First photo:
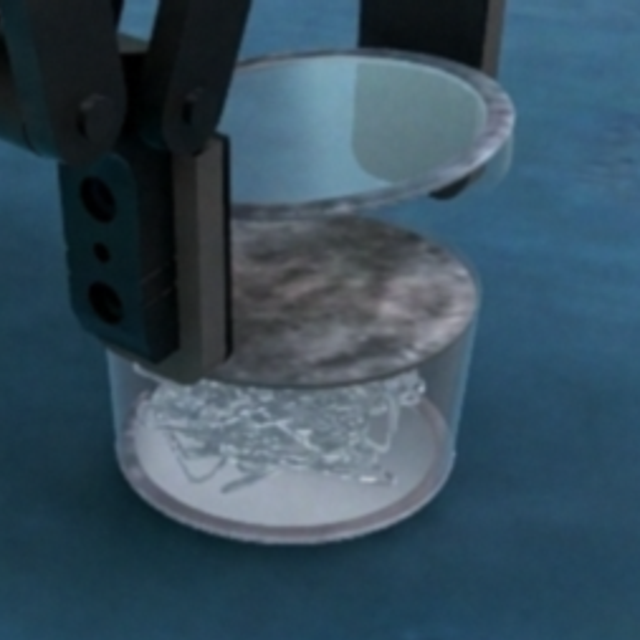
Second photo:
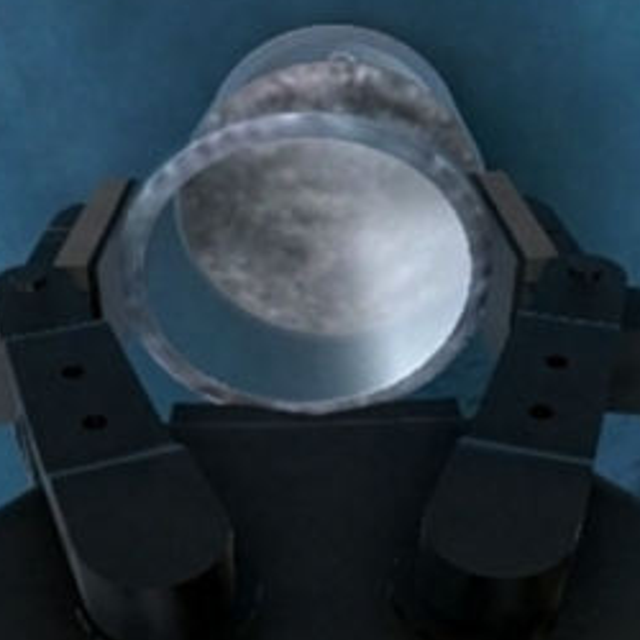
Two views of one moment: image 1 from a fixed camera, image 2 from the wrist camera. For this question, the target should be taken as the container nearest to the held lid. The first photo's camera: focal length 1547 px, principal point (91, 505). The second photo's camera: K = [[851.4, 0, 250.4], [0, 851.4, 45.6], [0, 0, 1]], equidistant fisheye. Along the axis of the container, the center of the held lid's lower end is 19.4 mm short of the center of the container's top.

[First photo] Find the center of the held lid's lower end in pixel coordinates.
(303, 161)

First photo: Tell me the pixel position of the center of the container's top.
(288, 288)

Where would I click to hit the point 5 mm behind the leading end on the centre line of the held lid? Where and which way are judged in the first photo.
(301, 129)

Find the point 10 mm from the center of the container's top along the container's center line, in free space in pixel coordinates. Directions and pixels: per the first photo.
(290, 229)

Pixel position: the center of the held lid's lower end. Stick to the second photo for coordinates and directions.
(305, 265)

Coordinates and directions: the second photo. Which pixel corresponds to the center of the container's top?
(331, 208)

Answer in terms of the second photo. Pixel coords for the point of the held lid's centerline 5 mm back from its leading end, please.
(305, 283)

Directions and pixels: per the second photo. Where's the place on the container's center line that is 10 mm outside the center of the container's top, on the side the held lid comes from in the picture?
(329, 234)

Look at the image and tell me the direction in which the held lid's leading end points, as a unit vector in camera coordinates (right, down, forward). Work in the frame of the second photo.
[0.04, -0.34, 0.94]

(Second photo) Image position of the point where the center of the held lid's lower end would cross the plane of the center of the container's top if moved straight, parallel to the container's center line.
(310, 213)

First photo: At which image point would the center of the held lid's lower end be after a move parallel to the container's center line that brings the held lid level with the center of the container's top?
(298, 277)

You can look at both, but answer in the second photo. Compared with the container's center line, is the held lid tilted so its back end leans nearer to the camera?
No

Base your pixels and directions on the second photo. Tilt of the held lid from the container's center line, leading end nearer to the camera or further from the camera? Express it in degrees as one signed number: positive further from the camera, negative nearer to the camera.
-4

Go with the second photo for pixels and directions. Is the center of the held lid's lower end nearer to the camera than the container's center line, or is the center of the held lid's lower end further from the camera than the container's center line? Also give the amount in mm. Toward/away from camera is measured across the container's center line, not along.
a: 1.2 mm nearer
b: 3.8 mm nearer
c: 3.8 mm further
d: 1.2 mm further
d

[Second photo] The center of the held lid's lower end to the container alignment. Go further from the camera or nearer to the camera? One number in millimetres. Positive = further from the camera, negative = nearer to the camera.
-1.2

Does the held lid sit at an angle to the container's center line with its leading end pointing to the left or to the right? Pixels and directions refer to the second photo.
Left

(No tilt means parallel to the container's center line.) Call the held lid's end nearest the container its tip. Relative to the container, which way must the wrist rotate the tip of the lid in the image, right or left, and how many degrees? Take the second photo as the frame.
Right, 4 degrees

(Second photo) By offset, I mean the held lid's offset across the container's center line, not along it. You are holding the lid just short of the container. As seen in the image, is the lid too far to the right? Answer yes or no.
No

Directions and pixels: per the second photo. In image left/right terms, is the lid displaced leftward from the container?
Yes

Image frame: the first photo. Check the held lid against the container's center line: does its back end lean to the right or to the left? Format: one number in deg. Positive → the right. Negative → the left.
-5
